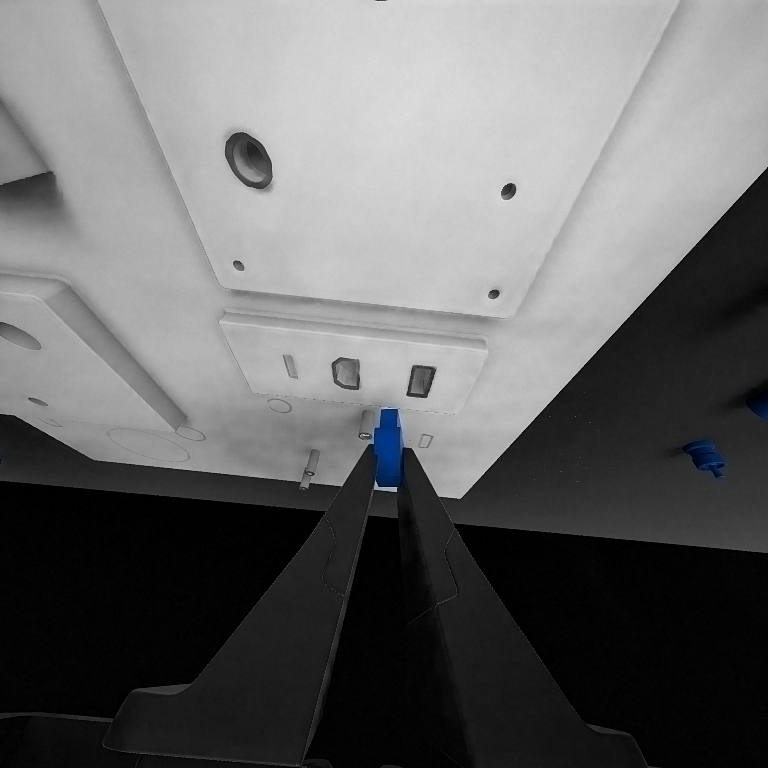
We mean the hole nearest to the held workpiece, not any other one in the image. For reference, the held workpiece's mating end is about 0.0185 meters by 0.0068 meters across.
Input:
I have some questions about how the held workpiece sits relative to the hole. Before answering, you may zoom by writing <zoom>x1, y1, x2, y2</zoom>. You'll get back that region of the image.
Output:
<zoom>320, 320, 500, 500</zoom>
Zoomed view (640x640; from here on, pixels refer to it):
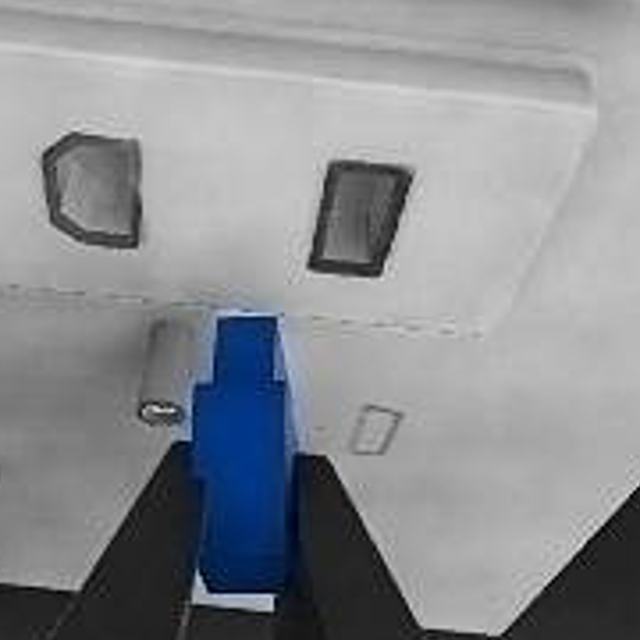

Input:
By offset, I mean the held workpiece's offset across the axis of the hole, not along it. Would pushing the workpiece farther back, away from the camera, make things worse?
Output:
No

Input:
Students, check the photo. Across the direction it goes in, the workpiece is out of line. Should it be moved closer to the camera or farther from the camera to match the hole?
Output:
Farther

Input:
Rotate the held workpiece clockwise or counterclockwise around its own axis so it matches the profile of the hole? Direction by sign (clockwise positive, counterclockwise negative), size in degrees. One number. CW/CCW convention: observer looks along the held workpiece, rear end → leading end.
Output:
13.1

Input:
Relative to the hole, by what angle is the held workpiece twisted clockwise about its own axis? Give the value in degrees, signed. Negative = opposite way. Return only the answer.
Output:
-13.1

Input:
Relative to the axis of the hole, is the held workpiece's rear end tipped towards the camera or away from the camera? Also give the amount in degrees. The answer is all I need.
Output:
Towards, 1.7°

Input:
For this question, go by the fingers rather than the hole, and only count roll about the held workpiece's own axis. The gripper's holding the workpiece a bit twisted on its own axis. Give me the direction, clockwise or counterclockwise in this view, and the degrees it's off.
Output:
Counterclockwise, 14.5°

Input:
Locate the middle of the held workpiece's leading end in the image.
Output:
(257, 362)

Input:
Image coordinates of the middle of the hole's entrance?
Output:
(357, 222)

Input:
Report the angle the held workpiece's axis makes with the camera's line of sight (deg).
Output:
55.8°

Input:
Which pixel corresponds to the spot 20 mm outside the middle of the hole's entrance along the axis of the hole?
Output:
(359, 343)

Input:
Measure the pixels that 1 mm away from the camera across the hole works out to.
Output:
4.7

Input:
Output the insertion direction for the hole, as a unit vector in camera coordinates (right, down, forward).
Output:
[0.08, -0.76, 0.65]

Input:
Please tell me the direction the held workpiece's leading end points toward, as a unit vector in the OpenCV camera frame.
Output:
[0.07, -0.74, 0.67]

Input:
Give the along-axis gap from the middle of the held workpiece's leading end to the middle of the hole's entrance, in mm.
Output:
25.3 mm

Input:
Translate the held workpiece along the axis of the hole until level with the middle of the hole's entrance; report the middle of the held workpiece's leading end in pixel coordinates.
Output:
(267, 206)

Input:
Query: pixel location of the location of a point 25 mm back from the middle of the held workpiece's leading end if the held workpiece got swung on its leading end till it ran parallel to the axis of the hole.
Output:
(243, 567)

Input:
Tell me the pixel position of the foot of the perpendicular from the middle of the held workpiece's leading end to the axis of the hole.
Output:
(359, 379)
